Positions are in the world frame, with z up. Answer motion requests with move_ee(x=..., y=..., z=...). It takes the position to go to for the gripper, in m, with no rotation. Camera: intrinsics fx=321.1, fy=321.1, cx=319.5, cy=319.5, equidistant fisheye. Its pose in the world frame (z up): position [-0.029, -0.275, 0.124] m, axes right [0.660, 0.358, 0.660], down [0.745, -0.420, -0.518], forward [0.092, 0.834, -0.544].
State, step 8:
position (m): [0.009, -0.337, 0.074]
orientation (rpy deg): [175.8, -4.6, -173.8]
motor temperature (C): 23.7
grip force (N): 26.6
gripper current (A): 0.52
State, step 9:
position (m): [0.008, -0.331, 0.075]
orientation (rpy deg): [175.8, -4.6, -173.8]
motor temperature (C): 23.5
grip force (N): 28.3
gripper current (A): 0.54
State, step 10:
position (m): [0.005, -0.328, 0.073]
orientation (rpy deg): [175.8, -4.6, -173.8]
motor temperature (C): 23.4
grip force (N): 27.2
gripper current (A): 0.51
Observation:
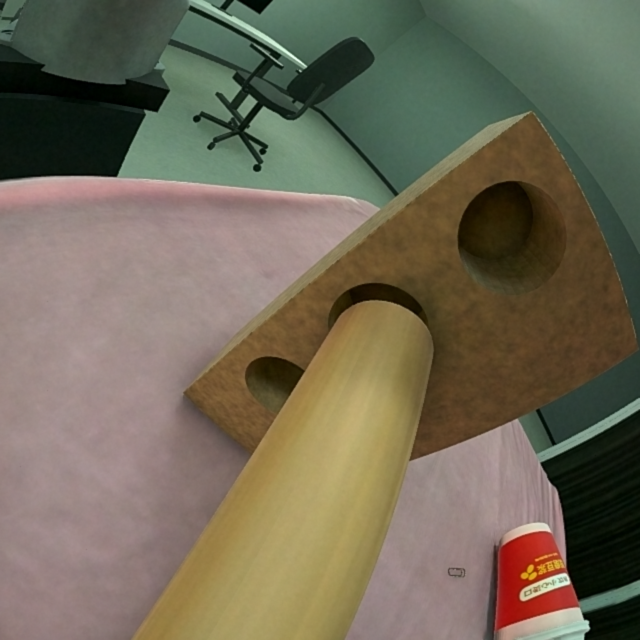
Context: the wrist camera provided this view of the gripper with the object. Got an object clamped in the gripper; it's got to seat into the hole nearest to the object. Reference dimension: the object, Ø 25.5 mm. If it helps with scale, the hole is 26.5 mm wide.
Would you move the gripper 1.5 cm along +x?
move_ee(x=0.020, y=-0.328, z=0.073)
